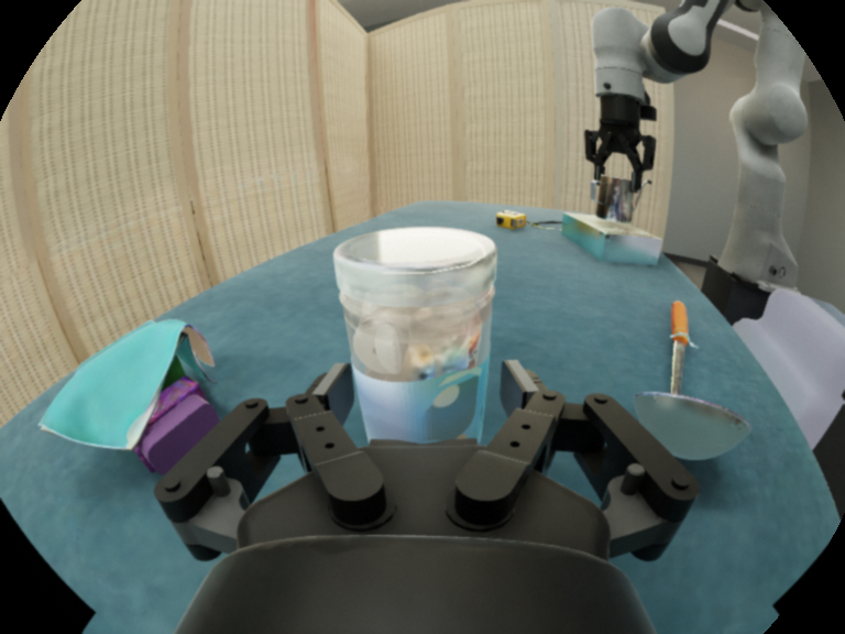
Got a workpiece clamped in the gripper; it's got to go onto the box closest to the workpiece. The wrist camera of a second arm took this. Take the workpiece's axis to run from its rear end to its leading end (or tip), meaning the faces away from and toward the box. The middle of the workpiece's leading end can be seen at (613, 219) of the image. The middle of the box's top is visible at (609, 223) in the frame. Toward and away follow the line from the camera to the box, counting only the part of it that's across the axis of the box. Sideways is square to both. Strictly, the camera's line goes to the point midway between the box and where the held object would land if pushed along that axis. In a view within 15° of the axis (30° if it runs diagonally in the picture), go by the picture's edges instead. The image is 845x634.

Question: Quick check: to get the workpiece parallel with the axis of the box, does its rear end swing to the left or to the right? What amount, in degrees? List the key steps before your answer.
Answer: Leading end at (613, 219)
50 mm back along its center line: (616, 192)
If it were straight, that would be at (616, 192)
The difference has a component of 0.2 px to the right
At about 0.53 px/mm, that's 0.2 / 0.53 = 0.4 mm
Its rear end leans asin(0.4 / 50) = 0° that way
Final answer: 0°
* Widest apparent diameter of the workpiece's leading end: 36 px
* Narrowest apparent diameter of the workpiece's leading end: 5 px
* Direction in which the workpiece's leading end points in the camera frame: [0.03, 0.88, 0.47]
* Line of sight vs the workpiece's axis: 82°
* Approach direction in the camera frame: [0.03, 0.89, 0.46]
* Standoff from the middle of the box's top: 9.9 mm
